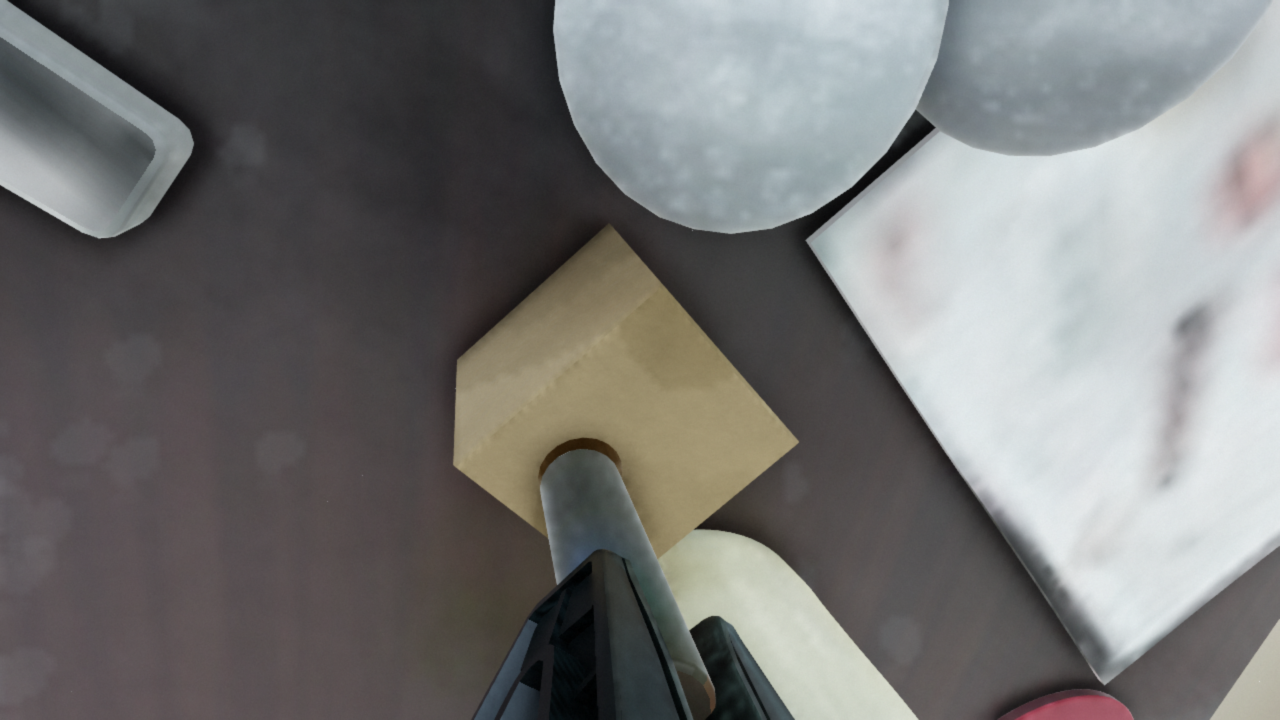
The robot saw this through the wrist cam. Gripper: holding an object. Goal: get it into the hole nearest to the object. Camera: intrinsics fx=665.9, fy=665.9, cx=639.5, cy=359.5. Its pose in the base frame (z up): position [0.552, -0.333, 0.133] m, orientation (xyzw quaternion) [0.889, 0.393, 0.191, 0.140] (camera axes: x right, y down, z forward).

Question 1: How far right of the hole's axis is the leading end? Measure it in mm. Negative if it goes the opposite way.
-0.5
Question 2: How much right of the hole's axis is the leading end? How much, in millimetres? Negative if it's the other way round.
-0.5
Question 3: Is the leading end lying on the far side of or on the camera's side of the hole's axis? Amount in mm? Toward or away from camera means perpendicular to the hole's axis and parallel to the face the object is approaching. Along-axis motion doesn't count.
0.3 mm to the camera's side
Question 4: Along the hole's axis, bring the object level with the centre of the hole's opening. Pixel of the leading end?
x=577, y=474
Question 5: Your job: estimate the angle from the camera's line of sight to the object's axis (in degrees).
28
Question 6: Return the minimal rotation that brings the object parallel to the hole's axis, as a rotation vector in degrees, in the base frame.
[4, 6, 0]
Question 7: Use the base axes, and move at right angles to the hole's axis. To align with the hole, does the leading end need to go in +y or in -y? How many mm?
0.3 mm +y
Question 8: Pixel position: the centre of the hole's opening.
x=580, y=474
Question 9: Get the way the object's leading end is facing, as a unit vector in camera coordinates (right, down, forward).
[-0.22, -0.28, 0.93]
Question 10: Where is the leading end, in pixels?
x=580, y=484
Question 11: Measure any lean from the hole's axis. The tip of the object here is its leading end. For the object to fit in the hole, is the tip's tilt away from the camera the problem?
Yes
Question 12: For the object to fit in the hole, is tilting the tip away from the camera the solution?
No
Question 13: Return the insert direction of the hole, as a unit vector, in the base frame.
[0.00, 0.00, -1.00]
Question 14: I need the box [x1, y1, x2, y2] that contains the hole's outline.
[538, 437, 621, 509]
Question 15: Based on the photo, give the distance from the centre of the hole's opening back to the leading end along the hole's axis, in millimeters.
2.9
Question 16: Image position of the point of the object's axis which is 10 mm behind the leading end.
x=589, y=515
